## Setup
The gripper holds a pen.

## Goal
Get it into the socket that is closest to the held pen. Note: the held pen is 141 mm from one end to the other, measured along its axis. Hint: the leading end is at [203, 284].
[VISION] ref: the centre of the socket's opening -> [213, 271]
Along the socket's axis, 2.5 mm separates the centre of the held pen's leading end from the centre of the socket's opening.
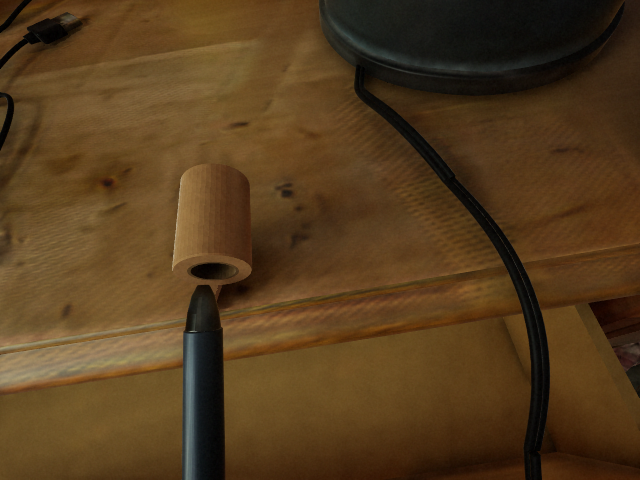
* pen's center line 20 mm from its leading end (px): [203, 359]
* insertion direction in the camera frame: [-0.13, -0.87, 0.47]
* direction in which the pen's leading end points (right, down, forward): [-0.08, -0.97, 0.22]
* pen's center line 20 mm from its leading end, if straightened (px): [199, 358]
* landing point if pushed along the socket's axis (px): [203, 276]
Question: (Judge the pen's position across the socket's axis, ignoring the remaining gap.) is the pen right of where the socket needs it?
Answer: no
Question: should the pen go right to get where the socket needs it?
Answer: yes
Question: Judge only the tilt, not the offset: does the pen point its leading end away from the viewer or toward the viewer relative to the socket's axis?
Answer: toward
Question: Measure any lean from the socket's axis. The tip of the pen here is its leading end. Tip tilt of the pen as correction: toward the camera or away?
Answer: As correction, the tip should be tilted 15° away from the camera.
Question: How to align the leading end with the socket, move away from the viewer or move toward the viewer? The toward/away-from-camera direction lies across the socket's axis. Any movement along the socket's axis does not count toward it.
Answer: toward
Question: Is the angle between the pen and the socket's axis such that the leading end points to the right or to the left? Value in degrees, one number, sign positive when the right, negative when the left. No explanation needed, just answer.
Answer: -2
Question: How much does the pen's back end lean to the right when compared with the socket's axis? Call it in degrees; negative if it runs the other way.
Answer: 2
